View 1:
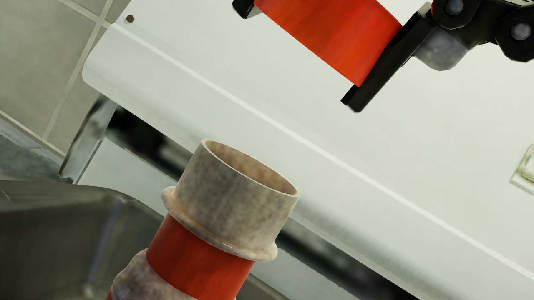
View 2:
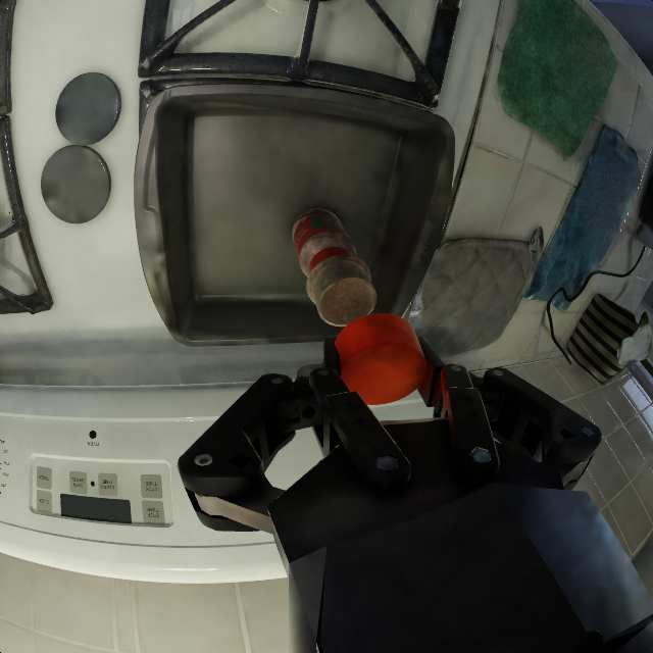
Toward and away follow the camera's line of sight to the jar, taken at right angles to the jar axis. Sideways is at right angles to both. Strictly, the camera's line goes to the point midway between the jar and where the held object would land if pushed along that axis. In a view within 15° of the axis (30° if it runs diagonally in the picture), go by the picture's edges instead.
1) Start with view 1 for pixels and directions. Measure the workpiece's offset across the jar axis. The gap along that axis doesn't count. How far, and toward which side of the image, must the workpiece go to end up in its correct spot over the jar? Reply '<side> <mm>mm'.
right 3mm

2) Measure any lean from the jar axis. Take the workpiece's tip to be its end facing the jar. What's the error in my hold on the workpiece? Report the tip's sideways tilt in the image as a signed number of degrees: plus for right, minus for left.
-9°

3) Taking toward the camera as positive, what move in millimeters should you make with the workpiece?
-5 mm

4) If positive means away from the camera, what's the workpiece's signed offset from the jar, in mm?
-5 mm

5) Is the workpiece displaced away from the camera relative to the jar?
No

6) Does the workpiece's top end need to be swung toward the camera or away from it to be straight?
The top end needs to be swung away from the camera.

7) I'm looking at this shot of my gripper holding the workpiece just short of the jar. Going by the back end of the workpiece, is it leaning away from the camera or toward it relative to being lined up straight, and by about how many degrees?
Toward the camera, 2°

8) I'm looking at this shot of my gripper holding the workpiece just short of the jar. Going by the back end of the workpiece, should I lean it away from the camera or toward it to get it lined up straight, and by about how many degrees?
Away from the camera, 2°
